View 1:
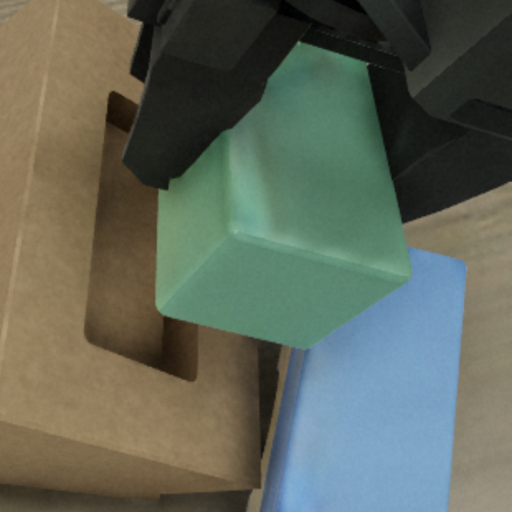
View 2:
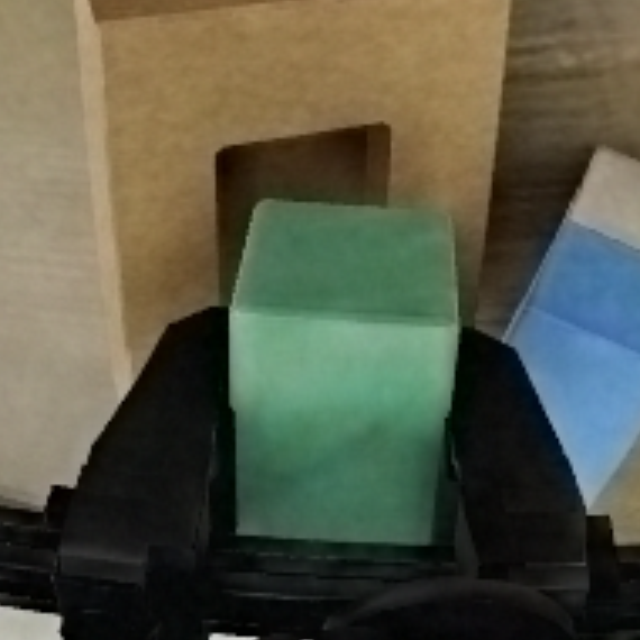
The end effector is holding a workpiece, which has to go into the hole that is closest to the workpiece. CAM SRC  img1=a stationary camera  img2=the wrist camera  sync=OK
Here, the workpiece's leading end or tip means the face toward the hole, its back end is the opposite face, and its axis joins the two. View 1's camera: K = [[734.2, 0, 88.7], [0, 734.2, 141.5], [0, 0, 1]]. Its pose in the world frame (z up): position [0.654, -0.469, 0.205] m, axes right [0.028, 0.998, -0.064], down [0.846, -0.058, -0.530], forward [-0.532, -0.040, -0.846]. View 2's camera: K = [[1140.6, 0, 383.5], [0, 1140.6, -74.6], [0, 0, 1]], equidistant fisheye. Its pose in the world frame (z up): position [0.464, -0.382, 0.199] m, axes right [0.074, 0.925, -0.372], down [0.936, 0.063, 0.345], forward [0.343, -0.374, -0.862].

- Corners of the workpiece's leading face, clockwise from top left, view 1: [159, 68], [281, 103], [309, 353], [152, 320]
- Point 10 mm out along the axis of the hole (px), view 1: [183, 214]
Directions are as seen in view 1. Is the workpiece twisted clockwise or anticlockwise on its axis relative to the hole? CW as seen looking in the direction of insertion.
Clockwise
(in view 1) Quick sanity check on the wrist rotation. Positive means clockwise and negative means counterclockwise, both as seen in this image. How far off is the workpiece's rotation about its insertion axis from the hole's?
1.8°
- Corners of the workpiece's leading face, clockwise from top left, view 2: [254, 194], [454, 207], [423, 490], [253, 479]
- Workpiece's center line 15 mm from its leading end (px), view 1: [263, 153]
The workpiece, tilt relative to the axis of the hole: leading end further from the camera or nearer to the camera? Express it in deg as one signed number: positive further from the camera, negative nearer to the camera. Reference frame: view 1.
14.9
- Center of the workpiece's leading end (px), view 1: [226, 196]
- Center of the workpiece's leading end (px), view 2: [345, 357]
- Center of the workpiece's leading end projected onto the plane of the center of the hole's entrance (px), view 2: [303, 276]
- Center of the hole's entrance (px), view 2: [303, 277]
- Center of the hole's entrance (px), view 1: [150, 228]
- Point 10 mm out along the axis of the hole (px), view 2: [321, 313]
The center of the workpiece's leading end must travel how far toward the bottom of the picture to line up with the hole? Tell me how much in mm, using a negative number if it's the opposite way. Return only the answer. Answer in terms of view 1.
0
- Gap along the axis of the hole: 22 mm
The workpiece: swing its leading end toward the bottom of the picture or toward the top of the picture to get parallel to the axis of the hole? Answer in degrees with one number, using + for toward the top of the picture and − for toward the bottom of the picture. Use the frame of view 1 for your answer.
17.7
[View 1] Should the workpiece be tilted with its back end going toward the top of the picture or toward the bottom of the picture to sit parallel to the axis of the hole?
Down
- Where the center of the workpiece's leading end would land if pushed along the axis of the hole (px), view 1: [150, 227]
